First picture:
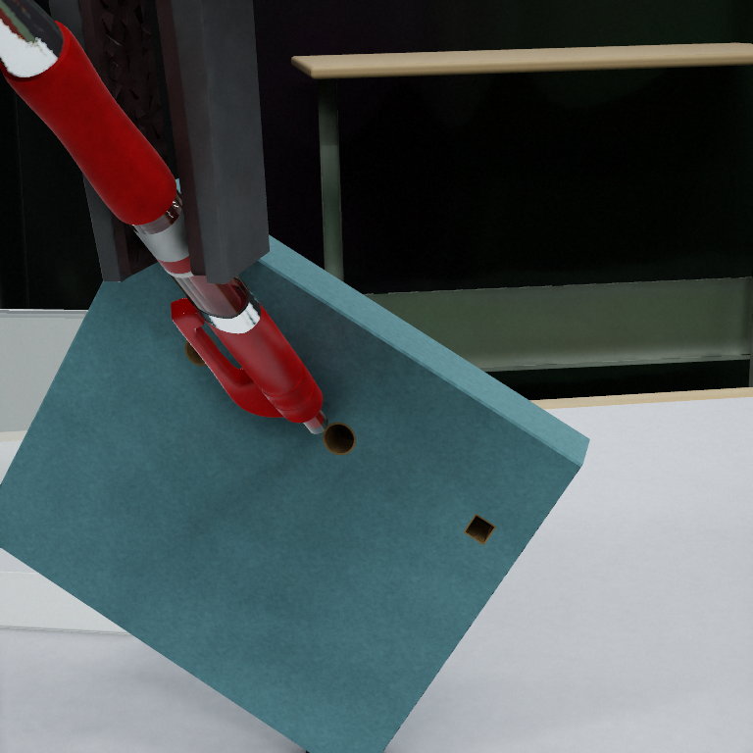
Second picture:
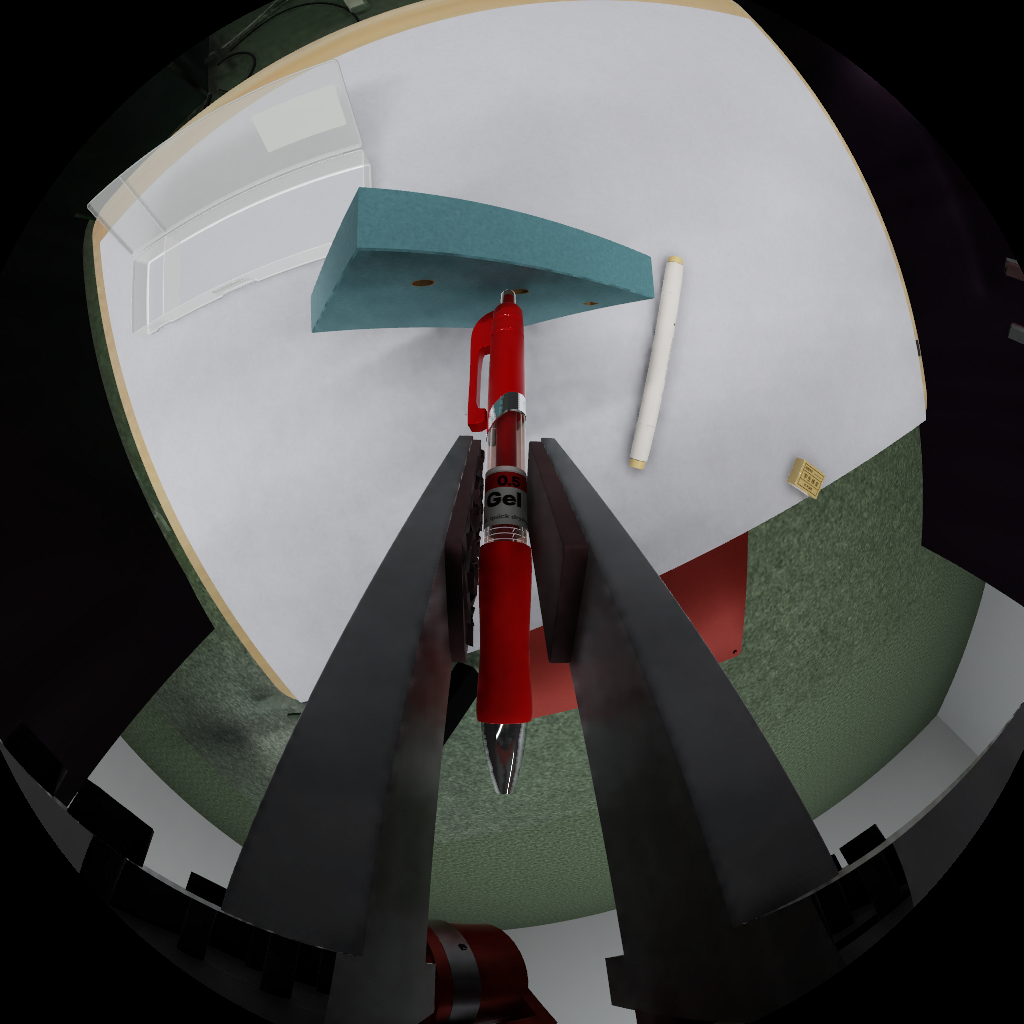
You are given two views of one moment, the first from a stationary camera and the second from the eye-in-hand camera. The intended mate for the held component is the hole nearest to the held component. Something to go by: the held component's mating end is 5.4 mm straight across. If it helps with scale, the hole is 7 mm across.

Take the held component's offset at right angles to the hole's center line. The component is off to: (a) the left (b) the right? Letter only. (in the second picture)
a

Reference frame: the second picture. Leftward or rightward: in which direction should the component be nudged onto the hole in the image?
Rightward

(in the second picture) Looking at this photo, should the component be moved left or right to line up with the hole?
It should be moved right.

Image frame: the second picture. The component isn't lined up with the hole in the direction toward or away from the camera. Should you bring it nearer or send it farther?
Farther

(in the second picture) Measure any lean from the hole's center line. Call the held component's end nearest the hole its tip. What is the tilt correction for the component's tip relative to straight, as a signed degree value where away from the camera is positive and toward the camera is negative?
-41°

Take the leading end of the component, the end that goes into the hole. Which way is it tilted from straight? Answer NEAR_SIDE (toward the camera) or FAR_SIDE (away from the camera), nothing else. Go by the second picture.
FAR_SIDE

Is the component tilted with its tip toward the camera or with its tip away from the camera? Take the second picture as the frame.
It's tilted 41° with its tip away from the camera.
